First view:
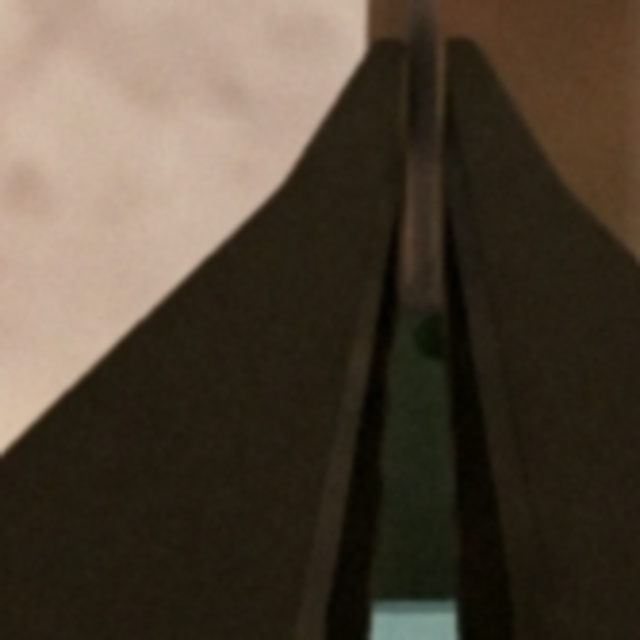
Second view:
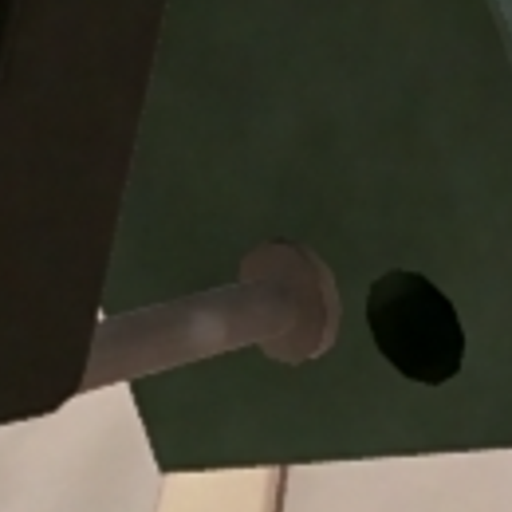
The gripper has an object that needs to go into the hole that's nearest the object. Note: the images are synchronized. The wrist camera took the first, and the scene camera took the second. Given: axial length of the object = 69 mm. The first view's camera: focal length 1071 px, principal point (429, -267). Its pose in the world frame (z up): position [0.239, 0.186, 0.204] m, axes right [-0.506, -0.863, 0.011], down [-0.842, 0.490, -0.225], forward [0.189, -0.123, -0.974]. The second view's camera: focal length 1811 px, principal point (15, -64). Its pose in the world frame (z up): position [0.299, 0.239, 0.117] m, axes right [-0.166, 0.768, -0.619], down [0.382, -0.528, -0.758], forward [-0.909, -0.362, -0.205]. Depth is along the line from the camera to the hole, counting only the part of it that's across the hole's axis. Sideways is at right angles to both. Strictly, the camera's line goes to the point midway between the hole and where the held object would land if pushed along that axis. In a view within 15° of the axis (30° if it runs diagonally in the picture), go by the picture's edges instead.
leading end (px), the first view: (422, 288)
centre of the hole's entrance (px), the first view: (444, 337)
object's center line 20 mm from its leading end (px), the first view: (422, 148)
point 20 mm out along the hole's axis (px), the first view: (447, 192)
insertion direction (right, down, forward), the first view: [-0.02, 0.98, 0.22]
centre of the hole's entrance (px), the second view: (414, 327)
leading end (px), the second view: (294, 298)
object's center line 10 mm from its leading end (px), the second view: (166, 335)
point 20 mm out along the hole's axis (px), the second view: (191, 452)
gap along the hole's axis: 11.5 mm
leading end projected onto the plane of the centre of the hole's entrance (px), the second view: (417, 235)
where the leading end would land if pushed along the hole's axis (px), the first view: (420, 374)
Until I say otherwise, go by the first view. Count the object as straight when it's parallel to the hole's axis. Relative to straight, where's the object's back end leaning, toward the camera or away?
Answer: It's leaning toward the camera.
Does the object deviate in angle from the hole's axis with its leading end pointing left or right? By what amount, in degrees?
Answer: 1 degree right
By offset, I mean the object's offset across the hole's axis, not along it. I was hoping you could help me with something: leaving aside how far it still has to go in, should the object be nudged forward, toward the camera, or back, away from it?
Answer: back
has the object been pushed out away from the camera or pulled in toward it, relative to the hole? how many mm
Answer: pulled in toward the camera, 5.7 mm
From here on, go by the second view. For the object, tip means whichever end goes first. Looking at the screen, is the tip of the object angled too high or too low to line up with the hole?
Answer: Too low
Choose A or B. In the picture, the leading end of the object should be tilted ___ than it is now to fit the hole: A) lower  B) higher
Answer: B
